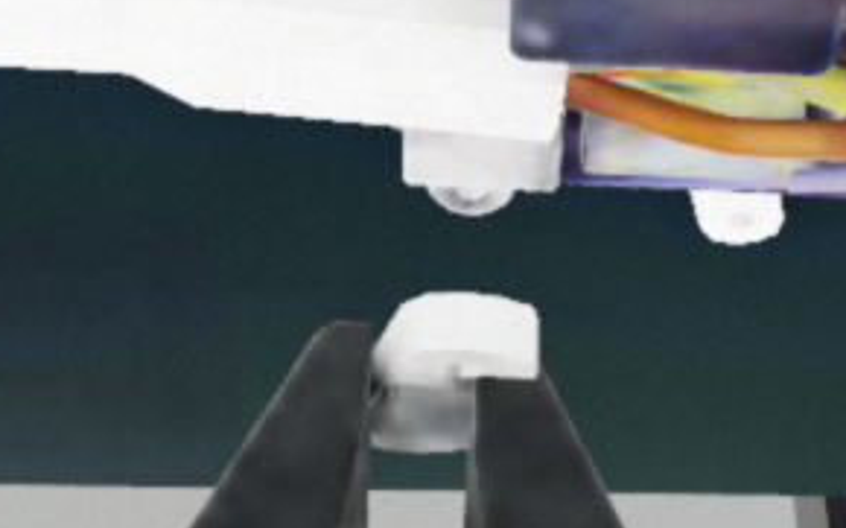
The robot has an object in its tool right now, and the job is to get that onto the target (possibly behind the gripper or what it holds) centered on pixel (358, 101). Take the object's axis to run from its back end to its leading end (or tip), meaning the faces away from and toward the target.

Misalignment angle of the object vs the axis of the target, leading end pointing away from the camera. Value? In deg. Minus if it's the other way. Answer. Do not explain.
-14
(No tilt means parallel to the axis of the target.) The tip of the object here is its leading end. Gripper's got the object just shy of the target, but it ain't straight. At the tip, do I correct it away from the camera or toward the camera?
Away
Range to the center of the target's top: 11.6 cm
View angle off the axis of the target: 51°
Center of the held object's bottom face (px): (440, 352)
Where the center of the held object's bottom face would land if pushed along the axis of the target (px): (454, 114)
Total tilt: 14°
